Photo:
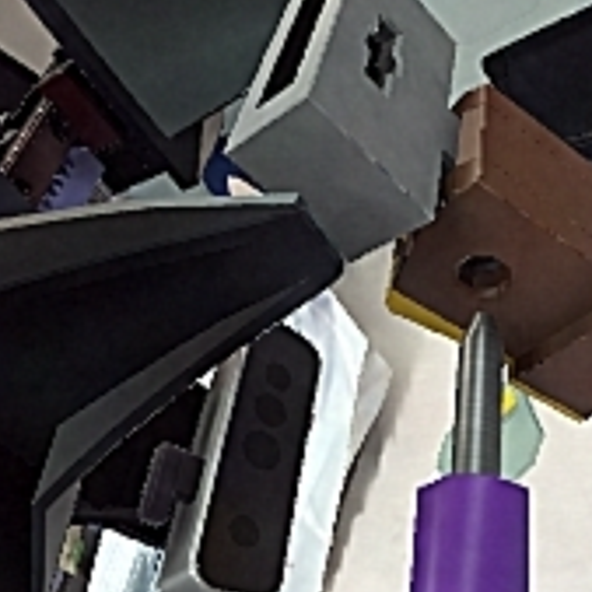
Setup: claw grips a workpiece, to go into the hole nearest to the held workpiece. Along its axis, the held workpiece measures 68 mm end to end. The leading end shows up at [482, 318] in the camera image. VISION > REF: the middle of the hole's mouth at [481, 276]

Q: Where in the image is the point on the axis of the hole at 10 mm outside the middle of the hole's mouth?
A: [479, 327]
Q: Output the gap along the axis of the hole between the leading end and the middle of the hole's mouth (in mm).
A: 2.8 mm
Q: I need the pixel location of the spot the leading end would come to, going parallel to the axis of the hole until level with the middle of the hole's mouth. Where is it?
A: [483, 304]
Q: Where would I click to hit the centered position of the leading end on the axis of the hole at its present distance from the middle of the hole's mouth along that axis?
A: [481, 289]
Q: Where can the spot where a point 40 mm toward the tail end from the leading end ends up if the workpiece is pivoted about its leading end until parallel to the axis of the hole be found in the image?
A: [471, 558]
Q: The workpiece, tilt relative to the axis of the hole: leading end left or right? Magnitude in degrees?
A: 0 degrees
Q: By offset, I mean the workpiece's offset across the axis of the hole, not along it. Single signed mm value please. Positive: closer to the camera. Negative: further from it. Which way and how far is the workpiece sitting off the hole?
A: -6.7
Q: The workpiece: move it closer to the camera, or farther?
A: Closer
